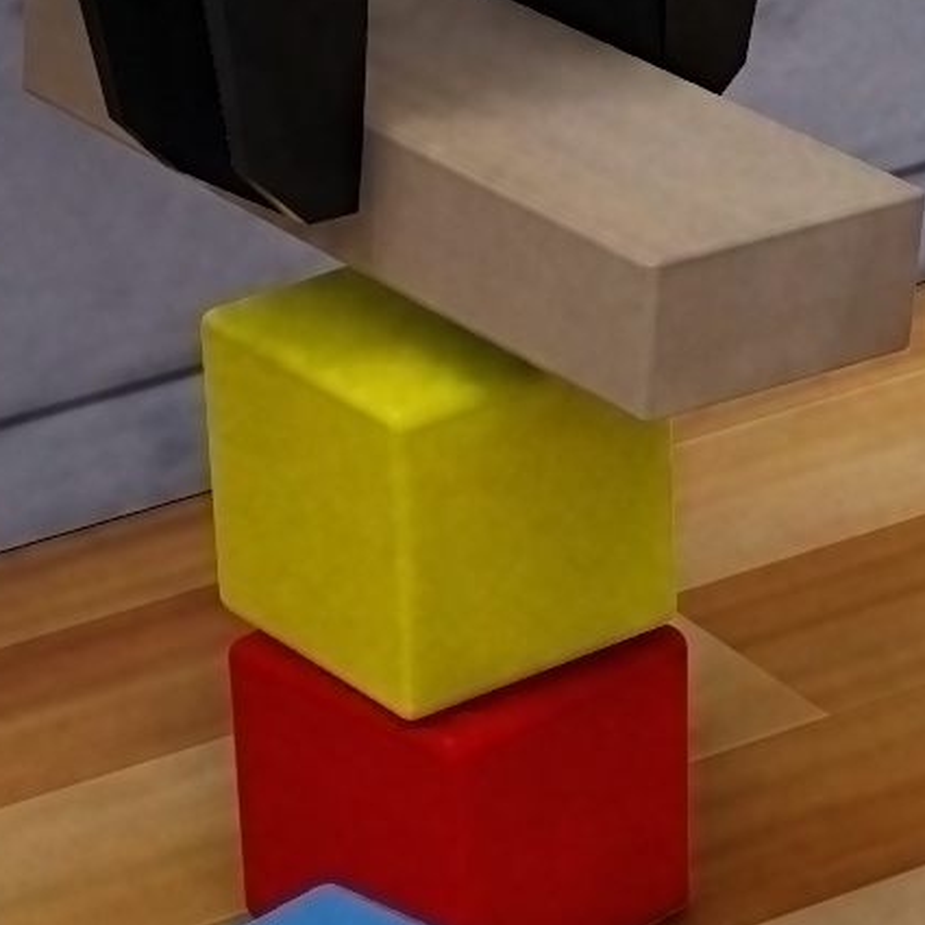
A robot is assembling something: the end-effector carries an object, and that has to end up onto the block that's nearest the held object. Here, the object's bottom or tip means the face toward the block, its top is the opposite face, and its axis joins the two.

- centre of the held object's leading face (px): [443, 215]
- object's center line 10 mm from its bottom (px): [447, 107]
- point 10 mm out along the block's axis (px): [427, 207]
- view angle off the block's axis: 66°
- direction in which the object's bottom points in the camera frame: [-0.04, 0.90, 0.44]
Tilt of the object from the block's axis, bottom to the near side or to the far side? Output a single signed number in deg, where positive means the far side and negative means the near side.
-1
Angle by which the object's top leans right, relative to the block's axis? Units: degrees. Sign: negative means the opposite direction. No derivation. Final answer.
4
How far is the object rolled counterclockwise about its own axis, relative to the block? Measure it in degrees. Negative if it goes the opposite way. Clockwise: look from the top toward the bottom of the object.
1
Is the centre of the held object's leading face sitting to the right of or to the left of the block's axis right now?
right
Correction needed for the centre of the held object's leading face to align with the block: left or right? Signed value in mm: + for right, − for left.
-1.3
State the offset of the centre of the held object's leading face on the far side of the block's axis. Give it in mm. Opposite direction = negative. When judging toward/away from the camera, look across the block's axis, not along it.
8.6
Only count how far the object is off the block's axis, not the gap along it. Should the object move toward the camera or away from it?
toward
